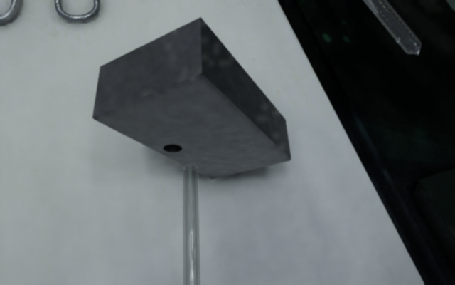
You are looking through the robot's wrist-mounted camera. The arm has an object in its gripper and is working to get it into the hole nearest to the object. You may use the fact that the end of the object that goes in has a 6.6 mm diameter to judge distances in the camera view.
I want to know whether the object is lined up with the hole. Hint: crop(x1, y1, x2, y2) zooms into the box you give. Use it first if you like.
crop(130, 120, 260, 250)
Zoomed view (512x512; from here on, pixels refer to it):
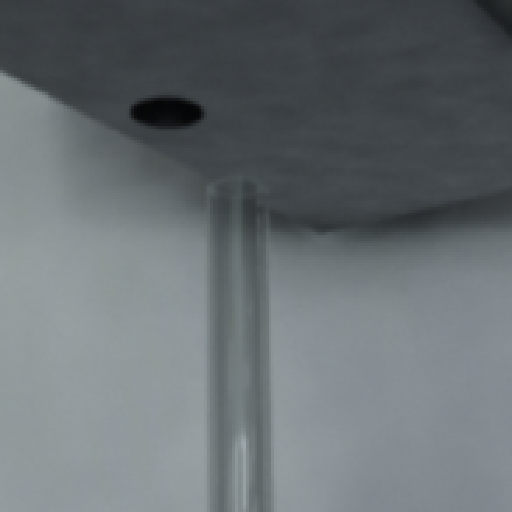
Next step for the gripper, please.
Shift the object 7.8 mm left and 2.6 mm toward the camera. Then guide it straight in.
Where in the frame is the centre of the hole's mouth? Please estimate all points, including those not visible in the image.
(167, 113)
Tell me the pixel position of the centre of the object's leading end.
(236, 187)
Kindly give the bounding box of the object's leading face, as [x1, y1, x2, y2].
[206, 176, 266, 197]
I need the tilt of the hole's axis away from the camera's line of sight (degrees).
65
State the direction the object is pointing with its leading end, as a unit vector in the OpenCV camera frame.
[-0.06, -0.90, 0.43]
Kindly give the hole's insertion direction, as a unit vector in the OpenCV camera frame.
[-0.05, -0.90, 0.43]
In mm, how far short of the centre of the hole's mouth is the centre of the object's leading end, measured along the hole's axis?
7.8 mm
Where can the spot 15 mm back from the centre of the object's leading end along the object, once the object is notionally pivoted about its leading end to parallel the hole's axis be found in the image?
(236, 318)
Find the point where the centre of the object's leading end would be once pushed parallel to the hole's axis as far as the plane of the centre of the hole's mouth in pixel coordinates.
(236, 123)
